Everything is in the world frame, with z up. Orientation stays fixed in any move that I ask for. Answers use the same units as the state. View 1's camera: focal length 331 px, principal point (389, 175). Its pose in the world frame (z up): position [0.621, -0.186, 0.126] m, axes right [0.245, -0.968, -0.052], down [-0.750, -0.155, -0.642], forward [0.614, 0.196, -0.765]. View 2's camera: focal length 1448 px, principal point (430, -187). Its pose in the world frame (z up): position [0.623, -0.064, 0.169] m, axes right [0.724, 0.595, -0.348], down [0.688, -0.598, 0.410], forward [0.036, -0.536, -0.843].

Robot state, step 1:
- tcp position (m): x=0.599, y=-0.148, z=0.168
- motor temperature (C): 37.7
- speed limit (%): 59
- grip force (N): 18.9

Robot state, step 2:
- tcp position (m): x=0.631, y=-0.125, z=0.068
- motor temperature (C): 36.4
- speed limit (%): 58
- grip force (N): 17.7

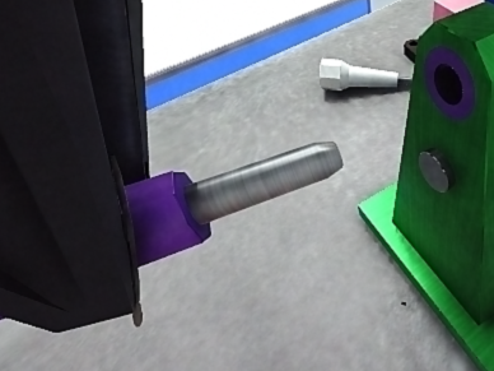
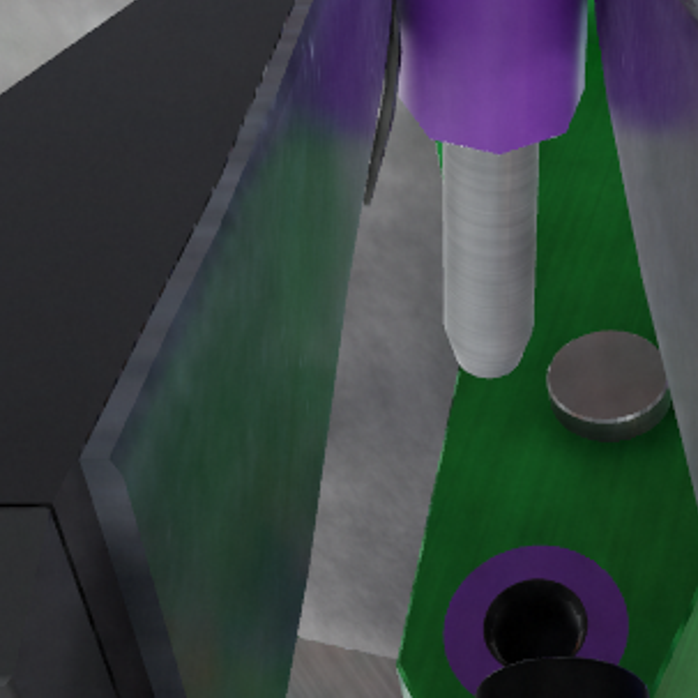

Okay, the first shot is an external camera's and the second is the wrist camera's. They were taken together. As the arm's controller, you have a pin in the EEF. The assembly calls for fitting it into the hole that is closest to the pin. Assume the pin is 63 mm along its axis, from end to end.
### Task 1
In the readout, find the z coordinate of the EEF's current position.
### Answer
0.068

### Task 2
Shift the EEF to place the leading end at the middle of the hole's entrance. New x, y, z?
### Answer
x=0.655, y=-0.145, z=0.071

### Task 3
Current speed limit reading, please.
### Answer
58%
